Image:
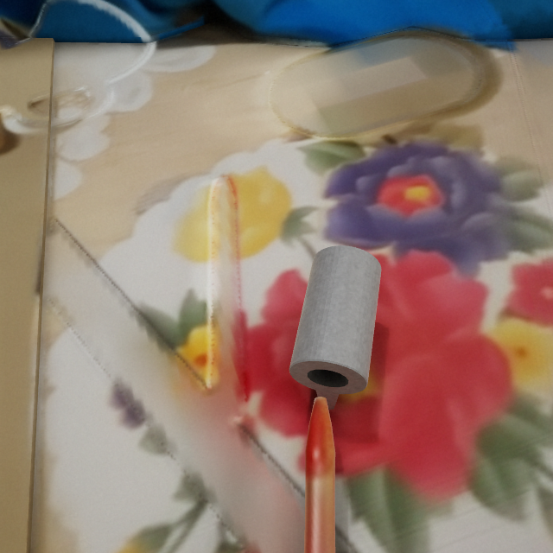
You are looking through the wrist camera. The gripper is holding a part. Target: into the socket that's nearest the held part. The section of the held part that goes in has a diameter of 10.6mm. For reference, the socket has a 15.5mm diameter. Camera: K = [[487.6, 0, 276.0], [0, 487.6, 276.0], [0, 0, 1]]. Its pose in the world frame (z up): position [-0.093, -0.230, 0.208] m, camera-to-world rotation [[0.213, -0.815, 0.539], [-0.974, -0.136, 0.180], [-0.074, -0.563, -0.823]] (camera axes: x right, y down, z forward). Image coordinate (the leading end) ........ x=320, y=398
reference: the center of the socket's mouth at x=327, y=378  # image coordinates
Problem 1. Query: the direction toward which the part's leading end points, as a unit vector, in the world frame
[0.99, 0.16, -0.02]

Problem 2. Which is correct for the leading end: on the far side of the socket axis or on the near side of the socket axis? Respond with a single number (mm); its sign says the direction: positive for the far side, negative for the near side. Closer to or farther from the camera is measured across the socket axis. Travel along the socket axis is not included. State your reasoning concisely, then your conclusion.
Leading end at x=320, y=398, socket at x=327, y=378
Gap along the axis ≈ 6.7 mm
Pushed straight in, it lands at x=323, y=382
Its miss has a component of 4.4 px to the far side
Scale that way ≈ 1.01 px/mm
Offset = 4.4 / 1.01 = 4.4 mm
=> 4.4

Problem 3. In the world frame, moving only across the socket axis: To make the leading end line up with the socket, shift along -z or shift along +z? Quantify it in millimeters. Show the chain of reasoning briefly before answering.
Move right ≈ 1.3 mm, along [0.00, -1.00, -0.06]
Move to the far side ≈ -4.3 mm, along [0.00, 0.06, -1.00]
z: 1.3 × -0.06 + -4.3 × -1.0 = 4.2 mm
=> +z, 4.2 mm
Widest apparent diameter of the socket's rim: 42 px
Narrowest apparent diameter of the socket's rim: 16 px
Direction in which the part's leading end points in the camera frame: [0.06, -0.81, 0.58]
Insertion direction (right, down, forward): [0.21, -0.82, 0.54]
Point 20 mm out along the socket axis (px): x=318, y=431
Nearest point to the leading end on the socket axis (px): x=324, y=395
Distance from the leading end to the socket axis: 4.5 mm
